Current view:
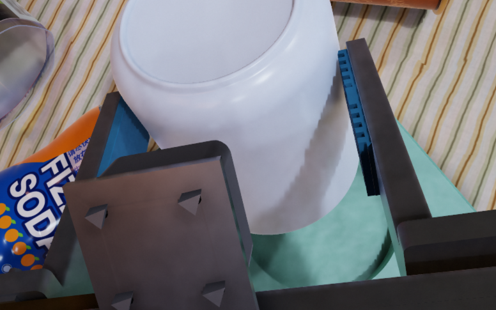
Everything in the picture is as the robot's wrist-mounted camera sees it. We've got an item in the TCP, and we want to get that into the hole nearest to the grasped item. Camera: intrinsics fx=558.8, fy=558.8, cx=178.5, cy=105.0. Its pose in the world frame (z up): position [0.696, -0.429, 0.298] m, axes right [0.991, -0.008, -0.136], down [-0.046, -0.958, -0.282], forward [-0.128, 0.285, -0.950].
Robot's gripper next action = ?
Tilt the item's tail end 12 degrees right and 16 degrees down in the image, pivoting on its lower end. Move the item 2.2 cm right and 2.2 cm down in the image. Then push it straight in.
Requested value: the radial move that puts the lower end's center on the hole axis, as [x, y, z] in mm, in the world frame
[21.8, -22.0, 0.0]
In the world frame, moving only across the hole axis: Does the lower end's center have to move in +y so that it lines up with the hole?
No
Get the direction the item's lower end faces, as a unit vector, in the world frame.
[0.21, -0.28, -0.94]
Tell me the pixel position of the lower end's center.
[270, 153]
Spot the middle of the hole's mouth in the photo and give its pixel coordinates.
[317, 210]
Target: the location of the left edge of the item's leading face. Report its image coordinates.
[190, 163]
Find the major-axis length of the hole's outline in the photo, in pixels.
168 px
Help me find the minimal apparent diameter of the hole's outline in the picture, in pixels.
158 px
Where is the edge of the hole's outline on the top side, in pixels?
[312, 132]
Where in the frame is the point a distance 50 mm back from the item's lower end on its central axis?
[242, 92]
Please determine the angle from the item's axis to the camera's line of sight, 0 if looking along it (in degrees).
30 degrees
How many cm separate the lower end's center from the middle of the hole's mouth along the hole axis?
Hard to tell when looking along the axis: probably 1.1 to 4 cm. A side view would help.
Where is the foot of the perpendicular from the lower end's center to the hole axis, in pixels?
[325, 202]
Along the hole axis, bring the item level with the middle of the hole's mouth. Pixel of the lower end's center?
[269, 166]
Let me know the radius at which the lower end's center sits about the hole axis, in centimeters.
3.1 cm
